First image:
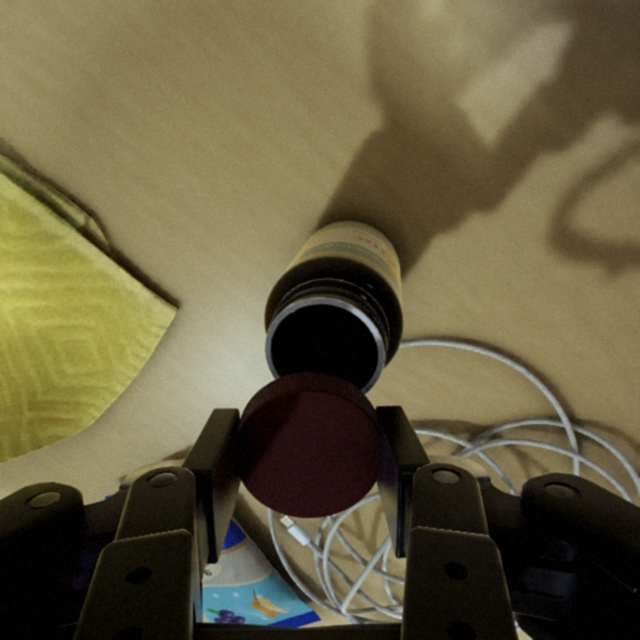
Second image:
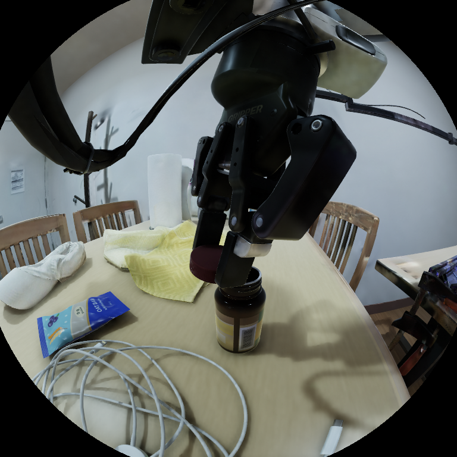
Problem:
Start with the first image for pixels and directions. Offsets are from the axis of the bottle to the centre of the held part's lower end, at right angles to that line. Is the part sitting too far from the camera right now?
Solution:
Yes

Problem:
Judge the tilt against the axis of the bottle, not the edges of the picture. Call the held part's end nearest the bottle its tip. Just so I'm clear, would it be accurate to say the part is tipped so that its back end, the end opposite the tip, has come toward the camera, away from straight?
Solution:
Yes

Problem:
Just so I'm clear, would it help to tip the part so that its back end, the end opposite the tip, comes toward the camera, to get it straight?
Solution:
No

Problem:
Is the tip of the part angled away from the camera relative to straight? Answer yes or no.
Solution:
yes

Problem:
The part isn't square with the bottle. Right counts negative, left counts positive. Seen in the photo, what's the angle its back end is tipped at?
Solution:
-7°
